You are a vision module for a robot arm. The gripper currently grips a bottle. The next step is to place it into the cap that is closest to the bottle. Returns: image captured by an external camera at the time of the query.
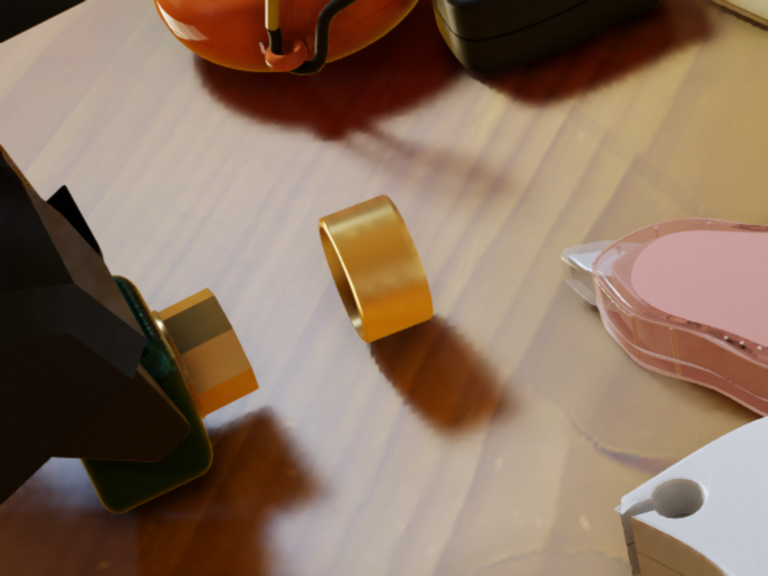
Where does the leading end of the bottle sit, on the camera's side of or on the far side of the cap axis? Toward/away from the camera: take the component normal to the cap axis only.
Camera's side
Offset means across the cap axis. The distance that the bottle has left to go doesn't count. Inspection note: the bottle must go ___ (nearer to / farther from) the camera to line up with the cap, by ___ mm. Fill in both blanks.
Farther from, 4.1 mm
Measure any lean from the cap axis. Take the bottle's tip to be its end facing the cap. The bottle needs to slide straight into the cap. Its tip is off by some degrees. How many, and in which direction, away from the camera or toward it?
2 degrees, away from the camera.
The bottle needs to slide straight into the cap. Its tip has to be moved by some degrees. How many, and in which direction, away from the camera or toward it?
2 degrees, toward the camera.
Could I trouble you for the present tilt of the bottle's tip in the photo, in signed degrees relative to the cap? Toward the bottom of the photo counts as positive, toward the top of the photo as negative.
-4°
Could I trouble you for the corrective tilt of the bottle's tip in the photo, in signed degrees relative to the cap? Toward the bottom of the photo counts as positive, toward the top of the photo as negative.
+4°
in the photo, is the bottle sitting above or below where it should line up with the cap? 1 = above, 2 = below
2
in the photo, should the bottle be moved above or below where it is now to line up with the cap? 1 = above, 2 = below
1
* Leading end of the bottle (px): (234, 337)
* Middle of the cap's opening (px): (341, 281)
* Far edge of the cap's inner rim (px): (335, 284)
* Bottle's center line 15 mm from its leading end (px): (173, 365)
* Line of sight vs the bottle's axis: 86°
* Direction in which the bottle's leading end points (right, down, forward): [0.89, -0.42, 0.15]
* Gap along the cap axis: 27.3 mm
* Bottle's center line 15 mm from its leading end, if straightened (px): (171, 361)
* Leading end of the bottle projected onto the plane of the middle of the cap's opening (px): (348, 293)
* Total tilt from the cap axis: 4°
